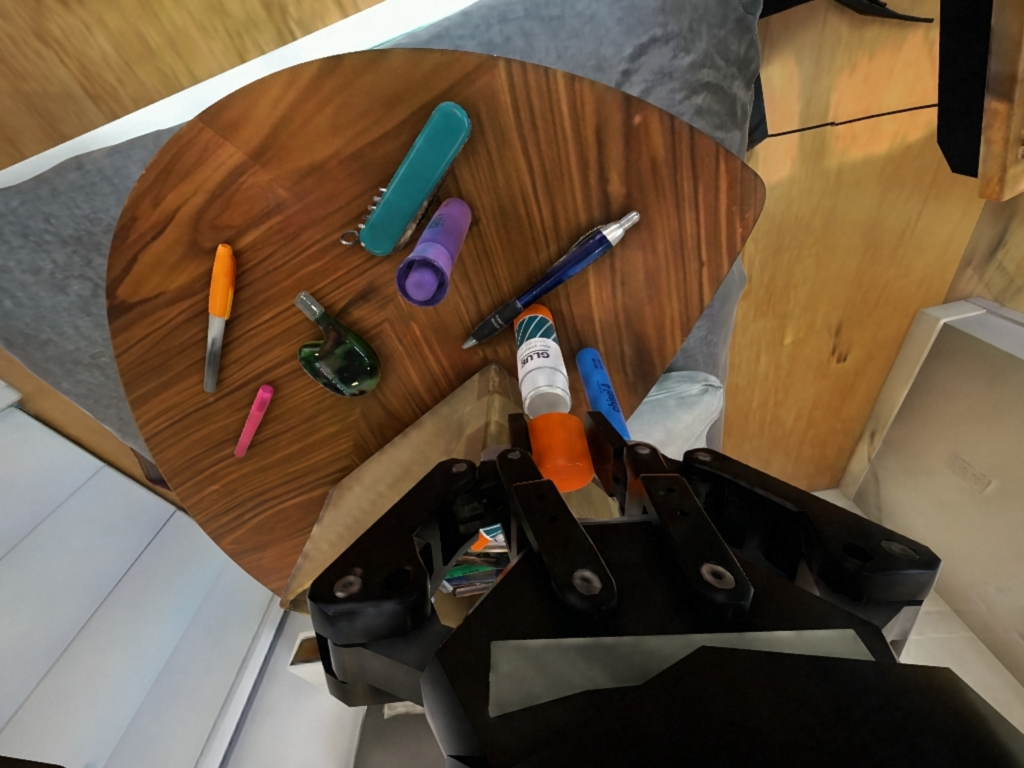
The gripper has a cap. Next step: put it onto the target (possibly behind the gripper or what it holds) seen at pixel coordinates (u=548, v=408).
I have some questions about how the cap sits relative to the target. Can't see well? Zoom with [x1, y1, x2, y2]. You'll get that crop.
[490, 340, 650, 500]
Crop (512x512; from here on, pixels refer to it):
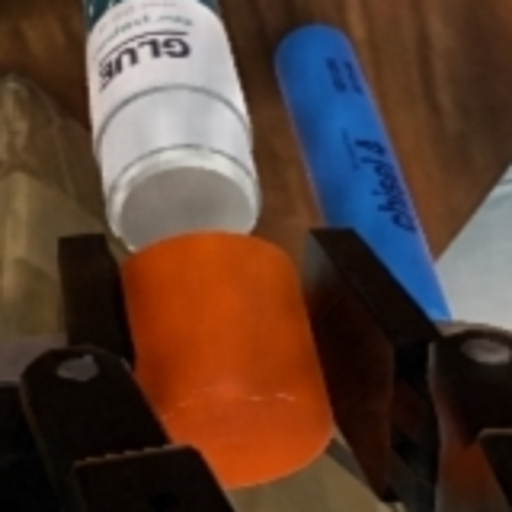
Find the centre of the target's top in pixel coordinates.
[186, 218]
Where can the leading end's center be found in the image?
[200, 287]
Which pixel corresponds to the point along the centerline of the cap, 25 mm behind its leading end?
[226, 445]
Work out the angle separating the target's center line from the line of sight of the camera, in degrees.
40 degrees
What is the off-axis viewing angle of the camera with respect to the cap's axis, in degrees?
56 degrees
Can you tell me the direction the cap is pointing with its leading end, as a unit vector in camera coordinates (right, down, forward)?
[-0.06, -0.75, 0.66]
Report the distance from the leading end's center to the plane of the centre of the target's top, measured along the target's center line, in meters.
0.017 m
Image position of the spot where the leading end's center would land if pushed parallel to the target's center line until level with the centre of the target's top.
[188, 210]
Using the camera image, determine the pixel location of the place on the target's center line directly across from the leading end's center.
[198, 295]
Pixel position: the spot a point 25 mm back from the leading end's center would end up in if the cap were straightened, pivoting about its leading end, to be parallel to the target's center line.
[222, 422]
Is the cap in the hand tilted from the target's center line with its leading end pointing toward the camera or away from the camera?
Toward
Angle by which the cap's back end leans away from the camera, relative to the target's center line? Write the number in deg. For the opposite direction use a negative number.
+13
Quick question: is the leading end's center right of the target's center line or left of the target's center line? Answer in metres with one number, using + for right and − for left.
+0.001
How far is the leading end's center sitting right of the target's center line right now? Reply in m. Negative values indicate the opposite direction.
+0.001
